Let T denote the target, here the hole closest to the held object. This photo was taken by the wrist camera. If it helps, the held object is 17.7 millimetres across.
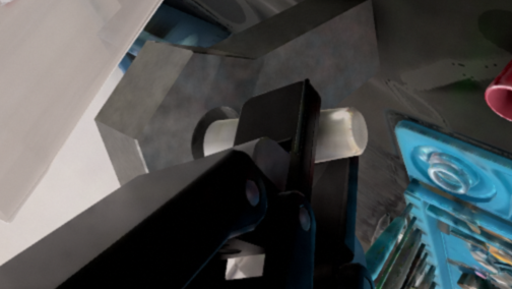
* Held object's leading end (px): [221, 149]
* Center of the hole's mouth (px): [218, 139]
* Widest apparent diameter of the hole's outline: 67 px
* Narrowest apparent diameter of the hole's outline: 49 px
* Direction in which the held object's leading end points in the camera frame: [-0.77, 0.16, 0.62]
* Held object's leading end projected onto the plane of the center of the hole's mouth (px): [212, 146]

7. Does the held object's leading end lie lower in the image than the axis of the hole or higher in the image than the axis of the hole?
Lower

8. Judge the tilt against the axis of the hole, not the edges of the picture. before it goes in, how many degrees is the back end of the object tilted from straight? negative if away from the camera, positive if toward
-5.6°

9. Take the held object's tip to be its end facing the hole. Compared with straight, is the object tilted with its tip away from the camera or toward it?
It's tilted with its tip toward the camera.

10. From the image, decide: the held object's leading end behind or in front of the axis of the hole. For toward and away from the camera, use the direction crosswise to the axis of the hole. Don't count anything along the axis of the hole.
In front

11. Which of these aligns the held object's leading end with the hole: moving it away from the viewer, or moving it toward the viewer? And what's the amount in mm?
1 mm away

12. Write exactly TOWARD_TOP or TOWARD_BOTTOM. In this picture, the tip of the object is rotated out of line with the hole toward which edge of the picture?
TOWARD_BOTTOM

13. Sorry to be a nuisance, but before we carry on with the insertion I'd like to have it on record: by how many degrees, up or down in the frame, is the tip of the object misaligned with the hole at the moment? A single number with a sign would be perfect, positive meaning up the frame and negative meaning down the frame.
-24.3°
